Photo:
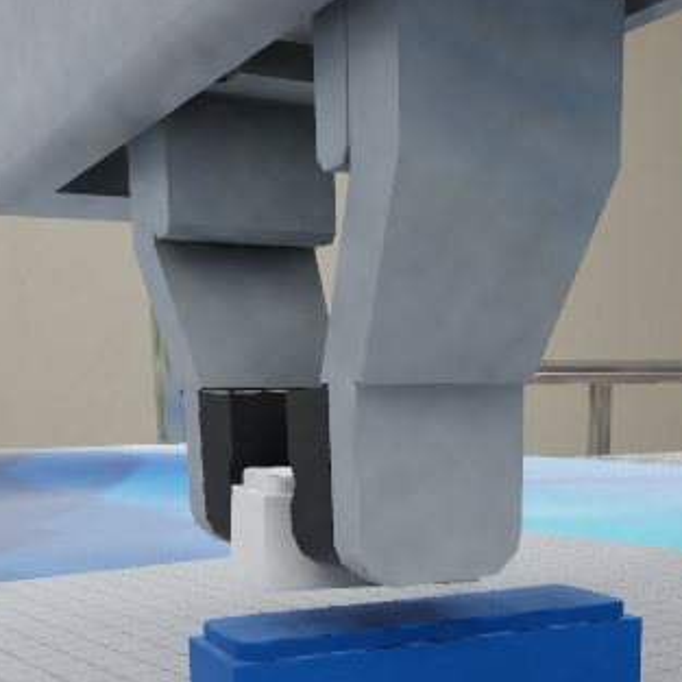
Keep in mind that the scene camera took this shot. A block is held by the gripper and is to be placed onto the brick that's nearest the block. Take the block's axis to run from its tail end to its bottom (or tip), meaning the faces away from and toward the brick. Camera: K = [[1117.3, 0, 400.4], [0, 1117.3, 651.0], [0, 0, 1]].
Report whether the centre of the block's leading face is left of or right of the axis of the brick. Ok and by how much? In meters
left, 0.0074 m

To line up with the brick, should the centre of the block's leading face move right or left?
right

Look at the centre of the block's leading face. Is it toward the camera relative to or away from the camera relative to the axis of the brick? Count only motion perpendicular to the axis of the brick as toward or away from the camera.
away

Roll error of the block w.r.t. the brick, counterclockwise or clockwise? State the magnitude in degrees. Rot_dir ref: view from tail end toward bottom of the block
clockwise, 6°

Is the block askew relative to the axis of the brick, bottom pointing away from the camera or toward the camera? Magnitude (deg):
toward, 1°

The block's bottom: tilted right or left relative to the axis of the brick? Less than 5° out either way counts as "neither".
neither

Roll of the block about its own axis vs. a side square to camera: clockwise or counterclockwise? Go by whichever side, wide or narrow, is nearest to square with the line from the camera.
counterclockwise
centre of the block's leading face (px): x=353, y=575
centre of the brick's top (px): x=421, y=608
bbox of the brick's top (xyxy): [197, 581, 632, 643]
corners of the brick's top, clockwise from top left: x=197, y=617, x=561, y=581, x=632, y=599, x=239, y=643
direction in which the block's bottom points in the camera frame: [-0.01, 0.98, 0.21]
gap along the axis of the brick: 0.0032 m
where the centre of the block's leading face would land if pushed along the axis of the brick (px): x=353, y=604
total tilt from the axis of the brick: 1°
